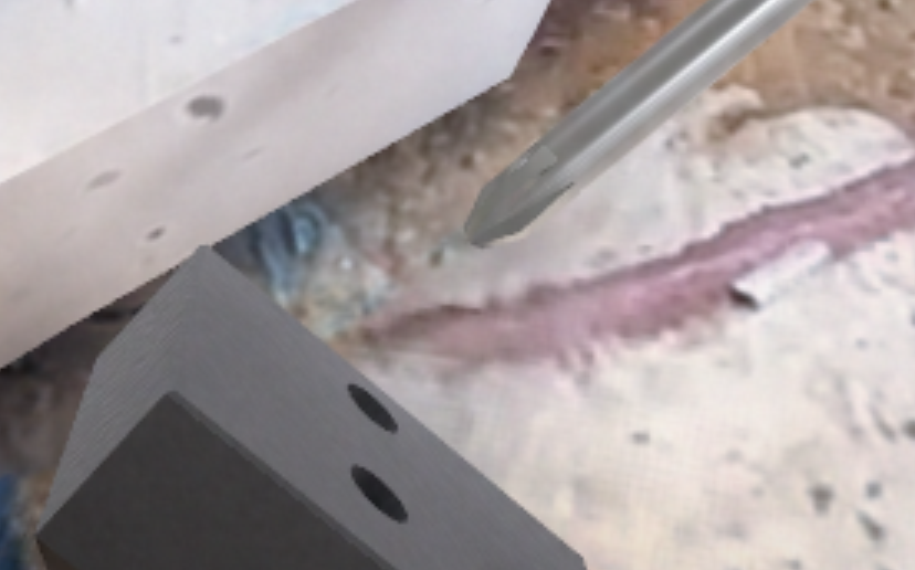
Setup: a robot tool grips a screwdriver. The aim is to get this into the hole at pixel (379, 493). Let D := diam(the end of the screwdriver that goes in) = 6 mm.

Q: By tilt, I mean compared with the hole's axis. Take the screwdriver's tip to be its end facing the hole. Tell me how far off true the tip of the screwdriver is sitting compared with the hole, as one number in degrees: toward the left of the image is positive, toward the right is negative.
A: 7°

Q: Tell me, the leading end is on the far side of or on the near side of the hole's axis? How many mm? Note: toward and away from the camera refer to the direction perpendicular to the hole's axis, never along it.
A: 3.8 mm to the far side

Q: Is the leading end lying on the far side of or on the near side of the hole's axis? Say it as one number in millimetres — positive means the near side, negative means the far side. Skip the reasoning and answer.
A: -3.8

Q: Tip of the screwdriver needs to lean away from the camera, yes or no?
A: Yes

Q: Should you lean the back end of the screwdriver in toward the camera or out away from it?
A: toward
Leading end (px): (469, 240)
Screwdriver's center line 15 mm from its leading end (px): (602, 130)
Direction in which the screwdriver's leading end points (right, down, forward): [-0.77, 0.62, -0.12]
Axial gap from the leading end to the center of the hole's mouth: 20.4 mm
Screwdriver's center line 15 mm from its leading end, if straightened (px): (588, 113)
